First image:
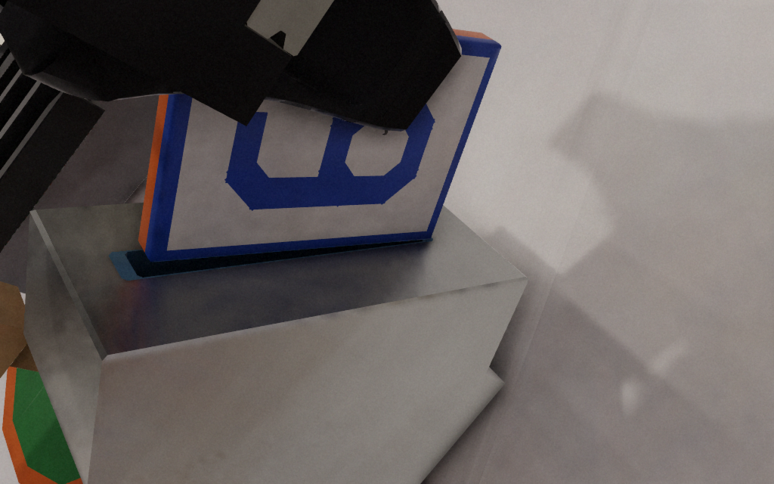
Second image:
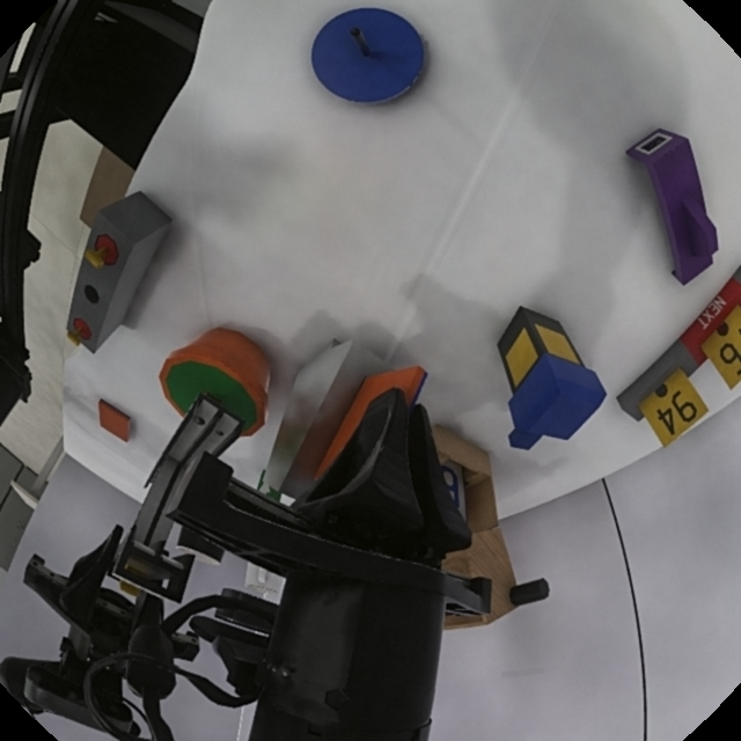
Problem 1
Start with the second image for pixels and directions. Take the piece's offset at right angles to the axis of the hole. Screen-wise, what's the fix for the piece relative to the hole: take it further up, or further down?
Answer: Take it further down on the screen.
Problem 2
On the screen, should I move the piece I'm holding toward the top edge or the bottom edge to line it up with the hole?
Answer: bottom
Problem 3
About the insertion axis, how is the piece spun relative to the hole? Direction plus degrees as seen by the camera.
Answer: CW 2°
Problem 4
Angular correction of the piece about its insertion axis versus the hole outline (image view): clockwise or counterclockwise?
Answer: counterclockwise
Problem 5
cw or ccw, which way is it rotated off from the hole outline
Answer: cw
